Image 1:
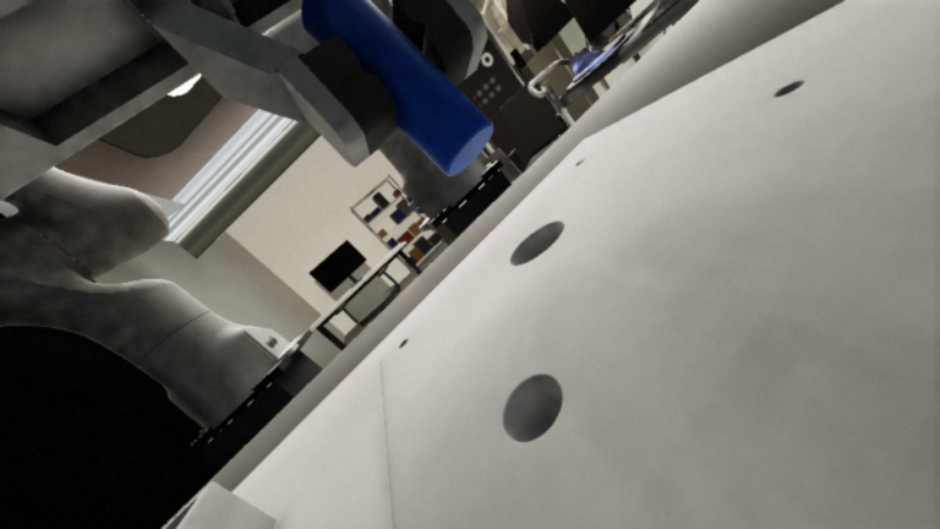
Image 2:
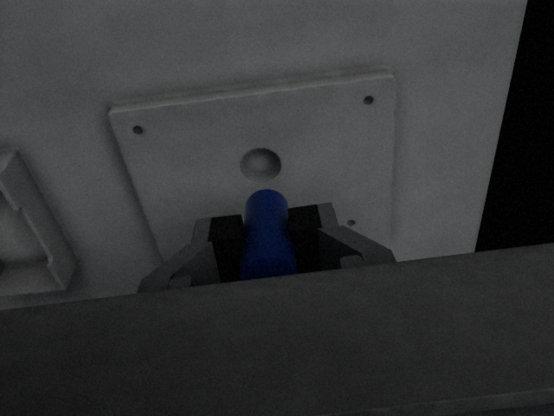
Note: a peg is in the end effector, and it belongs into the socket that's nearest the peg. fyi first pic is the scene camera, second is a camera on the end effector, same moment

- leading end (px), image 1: x=471, y=152
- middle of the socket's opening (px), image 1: x=535, y=242
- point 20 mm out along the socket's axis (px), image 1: x=488, y=184
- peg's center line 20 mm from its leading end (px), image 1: x=413, y=94
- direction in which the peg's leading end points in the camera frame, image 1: [0.70, 0.71, 0.00]
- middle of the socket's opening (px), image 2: x=260, y=166
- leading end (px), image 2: x=266, y=209
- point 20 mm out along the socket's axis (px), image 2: x=261, y=194
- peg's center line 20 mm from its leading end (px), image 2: x=267, y=233
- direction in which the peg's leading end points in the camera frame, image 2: [-0.03, -0.40, 0.91]
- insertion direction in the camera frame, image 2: [-0.05, -0.62, 0.78]
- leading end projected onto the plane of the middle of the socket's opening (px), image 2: x=264, y=166
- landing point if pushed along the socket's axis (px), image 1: x=540, y=238

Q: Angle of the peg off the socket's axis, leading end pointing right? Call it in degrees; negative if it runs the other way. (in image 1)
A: +5.6

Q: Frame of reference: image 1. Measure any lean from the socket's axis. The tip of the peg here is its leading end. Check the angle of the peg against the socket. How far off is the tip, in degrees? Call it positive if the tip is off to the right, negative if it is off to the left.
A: +5.6°

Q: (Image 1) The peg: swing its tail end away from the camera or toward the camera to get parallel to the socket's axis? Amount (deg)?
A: toward, 13.5°

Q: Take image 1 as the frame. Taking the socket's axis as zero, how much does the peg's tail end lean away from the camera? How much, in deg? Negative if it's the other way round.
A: +13.5

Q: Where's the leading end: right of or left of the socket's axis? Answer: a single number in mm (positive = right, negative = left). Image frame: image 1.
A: +1.7

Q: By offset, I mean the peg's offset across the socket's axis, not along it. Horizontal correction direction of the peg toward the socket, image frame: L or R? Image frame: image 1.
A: L

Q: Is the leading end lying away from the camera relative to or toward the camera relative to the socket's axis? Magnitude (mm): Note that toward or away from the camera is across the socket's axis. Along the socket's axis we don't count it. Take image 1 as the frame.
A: away, 0.3 mm
